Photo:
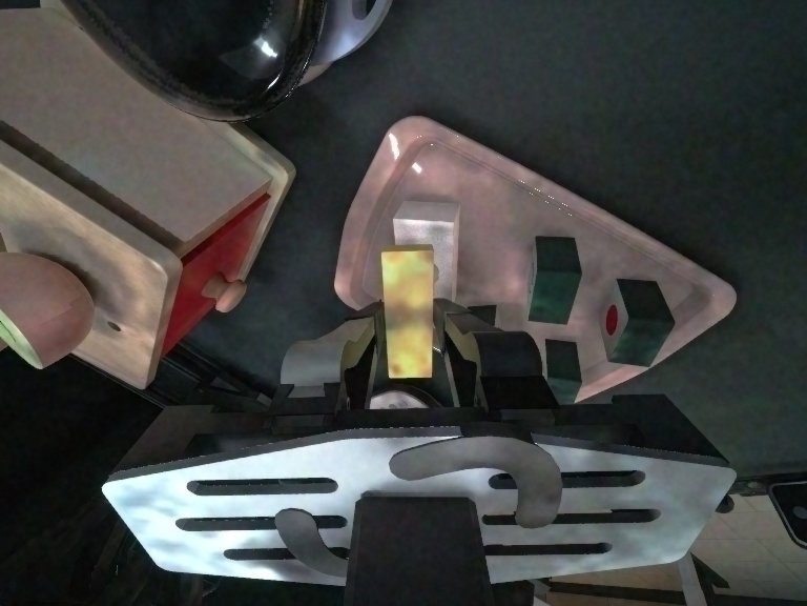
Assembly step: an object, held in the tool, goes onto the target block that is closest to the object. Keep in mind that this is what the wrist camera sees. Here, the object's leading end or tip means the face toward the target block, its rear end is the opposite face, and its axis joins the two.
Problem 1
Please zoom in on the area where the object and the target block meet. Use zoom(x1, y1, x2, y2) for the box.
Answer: zoom(350, 250, 520, 420)
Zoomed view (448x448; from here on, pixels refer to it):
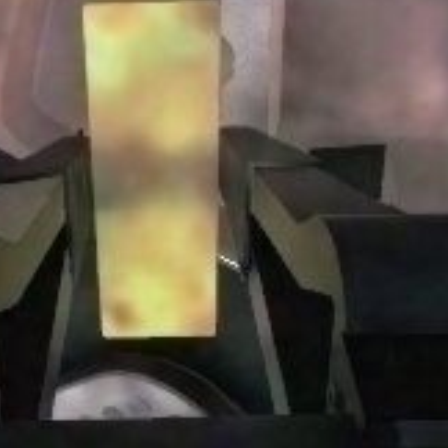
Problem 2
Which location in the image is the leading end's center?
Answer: (155, 162)
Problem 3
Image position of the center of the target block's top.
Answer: (194, 60)
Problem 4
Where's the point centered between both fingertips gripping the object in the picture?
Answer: (155, 153)
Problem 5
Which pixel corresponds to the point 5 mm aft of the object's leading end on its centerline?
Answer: (155, 175)
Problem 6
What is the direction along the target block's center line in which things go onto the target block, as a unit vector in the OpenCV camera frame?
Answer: [0.26, -0.65, 0.72]
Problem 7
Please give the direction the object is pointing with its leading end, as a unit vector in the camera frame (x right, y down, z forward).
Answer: [0.01, -0.48, 0.88]
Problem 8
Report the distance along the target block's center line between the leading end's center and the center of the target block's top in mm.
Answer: 35.9 mm
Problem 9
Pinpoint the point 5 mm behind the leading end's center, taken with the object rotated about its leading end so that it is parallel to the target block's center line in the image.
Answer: (149, 179)
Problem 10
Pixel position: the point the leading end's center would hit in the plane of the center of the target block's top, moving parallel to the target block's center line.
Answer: (193, 59)
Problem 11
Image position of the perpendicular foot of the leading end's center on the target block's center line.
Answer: (156, 163)
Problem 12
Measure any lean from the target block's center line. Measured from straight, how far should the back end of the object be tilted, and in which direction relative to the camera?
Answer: 17.1°, away from the camera
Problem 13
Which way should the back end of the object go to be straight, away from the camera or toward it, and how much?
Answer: Away from the camera, 17.1 degrees.
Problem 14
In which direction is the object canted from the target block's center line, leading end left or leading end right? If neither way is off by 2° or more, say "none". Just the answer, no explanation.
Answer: Left
